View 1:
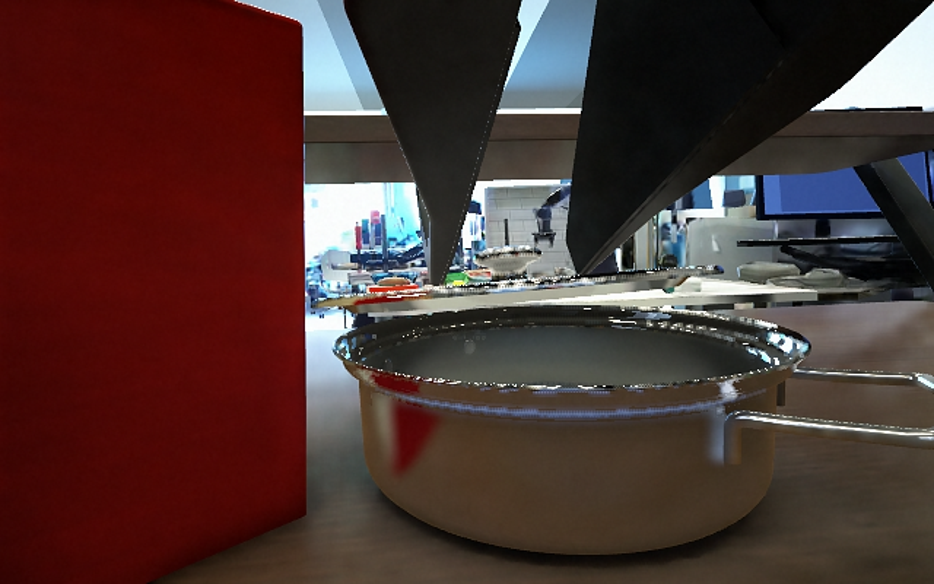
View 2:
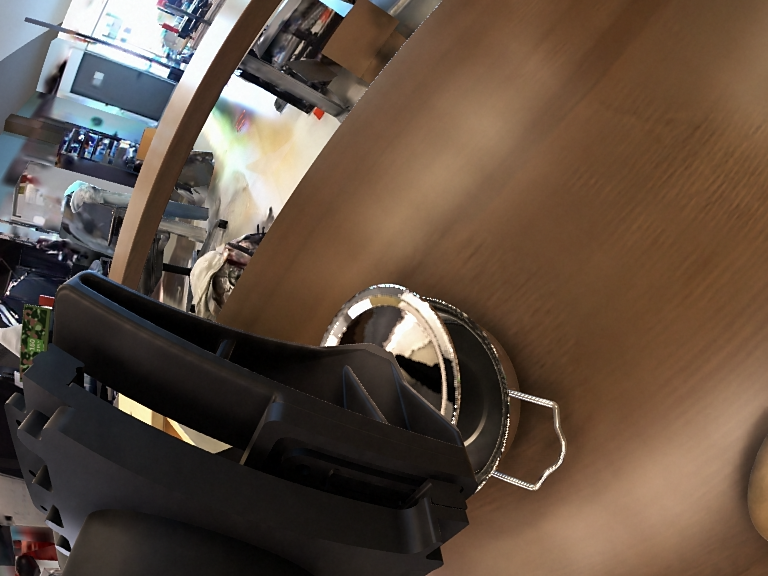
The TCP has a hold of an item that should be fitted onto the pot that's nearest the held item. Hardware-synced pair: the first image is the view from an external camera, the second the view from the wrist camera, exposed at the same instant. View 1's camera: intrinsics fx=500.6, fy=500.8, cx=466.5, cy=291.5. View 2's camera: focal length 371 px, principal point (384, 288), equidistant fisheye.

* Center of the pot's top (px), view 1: (552, 329)
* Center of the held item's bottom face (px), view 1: (510, 298)
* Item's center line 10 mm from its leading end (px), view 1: (507, 260)
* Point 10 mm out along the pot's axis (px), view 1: (551, 286)
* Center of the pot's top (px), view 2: (406, 406)
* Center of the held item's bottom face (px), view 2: (375, 390)
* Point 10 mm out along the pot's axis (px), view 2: (391, 408)
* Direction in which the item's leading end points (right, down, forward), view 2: [0.73, 0.20, 0.65]
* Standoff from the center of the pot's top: 6.2 mm
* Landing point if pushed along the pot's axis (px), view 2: (384, 389)
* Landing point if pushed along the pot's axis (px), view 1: (511, 322)
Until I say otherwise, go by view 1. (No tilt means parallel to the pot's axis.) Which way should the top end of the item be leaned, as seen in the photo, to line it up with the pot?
Right
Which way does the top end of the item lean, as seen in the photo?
Left
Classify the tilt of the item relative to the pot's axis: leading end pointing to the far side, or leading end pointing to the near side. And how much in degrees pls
Near side, 4 degrees
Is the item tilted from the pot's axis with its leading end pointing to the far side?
No
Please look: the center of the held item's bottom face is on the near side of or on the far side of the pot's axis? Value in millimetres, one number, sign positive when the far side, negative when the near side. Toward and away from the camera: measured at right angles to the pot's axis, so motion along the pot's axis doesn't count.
11.6
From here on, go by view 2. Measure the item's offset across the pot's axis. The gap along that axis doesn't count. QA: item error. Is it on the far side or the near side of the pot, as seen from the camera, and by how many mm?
Far side, 12.6 mm
